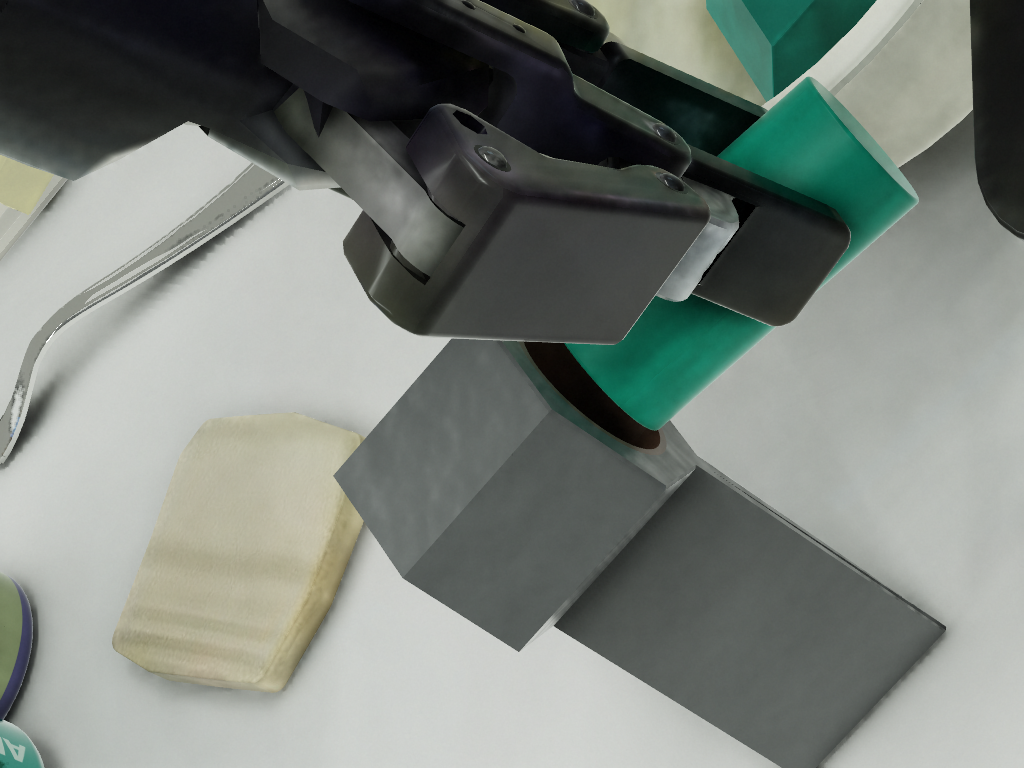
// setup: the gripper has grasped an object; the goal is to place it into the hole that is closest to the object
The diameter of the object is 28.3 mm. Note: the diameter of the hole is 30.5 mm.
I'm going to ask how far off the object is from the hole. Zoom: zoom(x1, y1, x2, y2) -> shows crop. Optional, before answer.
zoom(340, 50, 880, 590)
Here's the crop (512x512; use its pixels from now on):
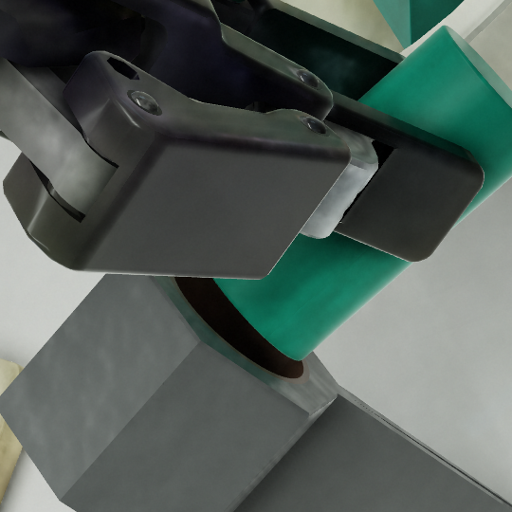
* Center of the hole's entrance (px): [238, 319]
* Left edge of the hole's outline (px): [175, 263]
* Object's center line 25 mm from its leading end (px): [352, 211]
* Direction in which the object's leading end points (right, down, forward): [-0.74, 0.65, 0.19]
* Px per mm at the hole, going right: 5.5
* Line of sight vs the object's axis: 80°
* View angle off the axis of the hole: 73°
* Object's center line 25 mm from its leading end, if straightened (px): [337, 201]
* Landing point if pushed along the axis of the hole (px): [235, 316]
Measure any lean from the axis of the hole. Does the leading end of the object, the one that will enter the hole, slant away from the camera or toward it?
toward
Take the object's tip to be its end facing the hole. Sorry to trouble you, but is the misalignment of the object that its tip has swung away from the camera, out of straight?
No
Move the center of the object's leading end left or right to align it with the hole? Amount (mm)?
0.7 mm right
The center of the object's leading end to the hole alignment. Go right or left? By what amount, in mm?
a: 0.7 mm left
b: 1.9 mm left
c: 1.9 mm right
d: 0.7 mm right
d
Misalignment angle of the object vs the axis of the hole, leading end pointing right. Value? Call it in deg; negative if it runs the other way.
-7
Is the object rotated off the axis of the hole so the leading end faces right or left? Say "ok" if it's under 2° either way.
Left
